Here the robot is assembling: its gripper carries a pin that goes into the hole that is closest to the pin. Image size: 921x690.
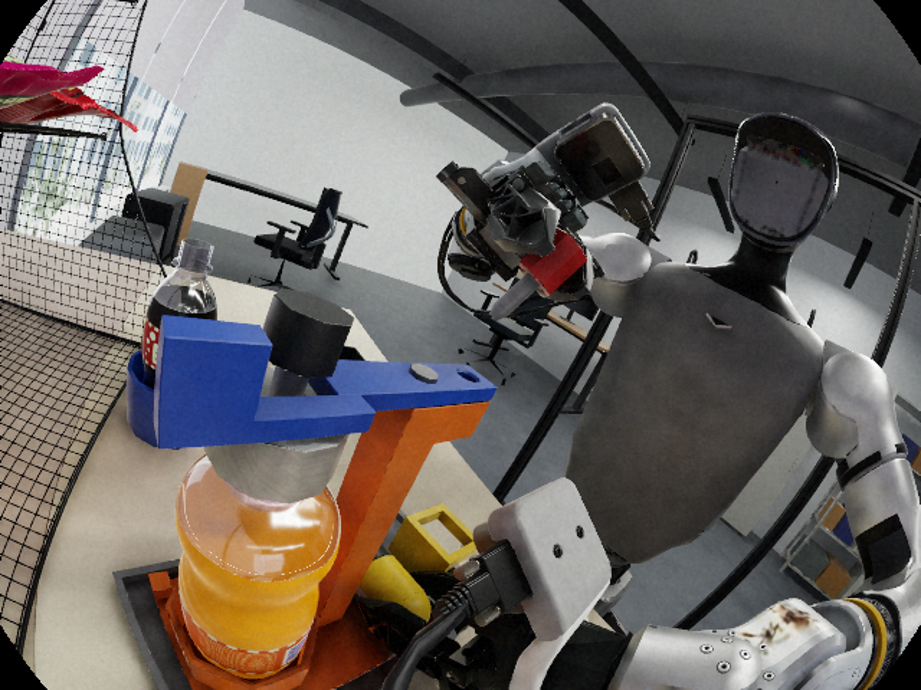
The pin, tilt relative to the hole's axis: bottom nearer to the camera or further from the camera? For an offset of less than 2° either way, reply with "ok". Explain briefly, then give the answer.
If it were straight, the pin would be seen about 81° from end-on
It's seen about 89° from end-on
Its rear end leans 89 - 81 = 8° further from the camera, so its bottom points nearer to the camera
Answer: nearer
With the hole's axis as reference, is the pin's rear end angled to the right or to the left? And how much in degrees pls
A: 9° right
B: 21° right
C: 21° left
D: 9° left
B
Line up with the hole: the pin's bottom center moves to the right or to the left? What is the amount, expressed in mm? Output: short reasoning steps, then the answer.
Bottom at [492, 317], hole at [468, 375]
Gap along the axis ≈ 24.4 mm
Pushed straight in, it lands at [465, 371]
Its miss has a component of 4.0 px to the left
Scale that way ≈ 2.53 px/mm
Offset = 4.0 / 2.53 = 1.6 mm
Answer: right, 1.6 mm
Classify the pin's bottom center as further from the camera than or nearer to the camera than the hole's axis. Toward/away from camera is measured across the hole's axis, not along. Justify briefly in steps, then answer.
Bottom at [492, 317], hole at [468, 375]
Gap along the axis ≈ 24.4 mm
Pushed straight in, it lands at [465, 371]
Its miss has a component of 2.6 px further from the camera
Scale that way ≈ 0.79 px/mm
Offset = 2.6 / 0.79 = 3.3 mm
Answer: further
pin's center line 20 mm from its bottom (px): [530, 282]
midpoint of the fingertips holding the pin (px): [563, 272]
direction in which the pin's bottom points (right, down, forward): [-0.73, 0.67, 0.14]
